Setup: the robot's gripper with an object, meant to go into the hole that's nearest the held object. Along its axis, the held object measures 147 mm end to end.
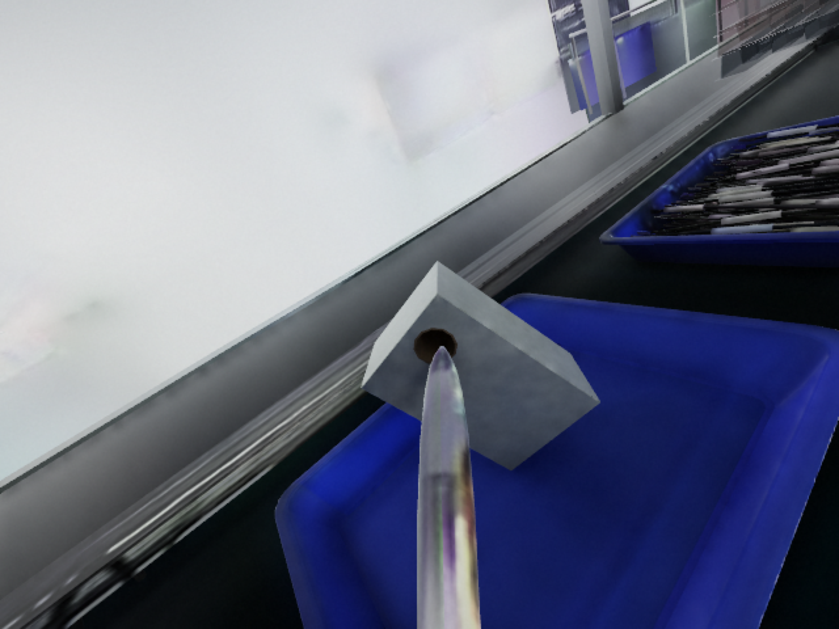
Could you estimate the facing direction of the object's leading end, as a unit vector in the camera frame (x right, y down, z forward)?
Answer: [0.04, -0.51, 0.86]
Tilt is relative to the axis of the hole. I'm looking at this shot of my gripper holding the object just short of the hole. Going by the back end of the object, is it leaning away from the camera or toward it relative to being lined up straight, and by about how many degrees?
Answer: Away from the camera, 3°
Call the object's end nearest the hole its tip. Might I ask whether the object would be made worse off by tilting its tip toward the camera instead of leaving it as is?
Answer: Yes
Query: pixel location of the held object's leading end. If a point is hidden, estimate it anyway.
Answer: (442,347)
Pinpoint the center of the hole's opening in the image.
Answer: (435,346)
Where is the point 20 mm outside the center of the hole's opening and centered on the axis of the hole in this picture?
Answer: (435,376)
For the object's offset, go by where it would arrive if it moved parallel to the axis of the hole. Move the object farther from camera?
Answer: Yes
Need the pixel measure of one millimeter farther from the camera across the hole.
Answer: 2.0
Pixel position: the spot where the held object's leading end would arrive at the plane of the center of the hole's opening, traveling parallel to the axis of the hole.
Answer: (441,343)
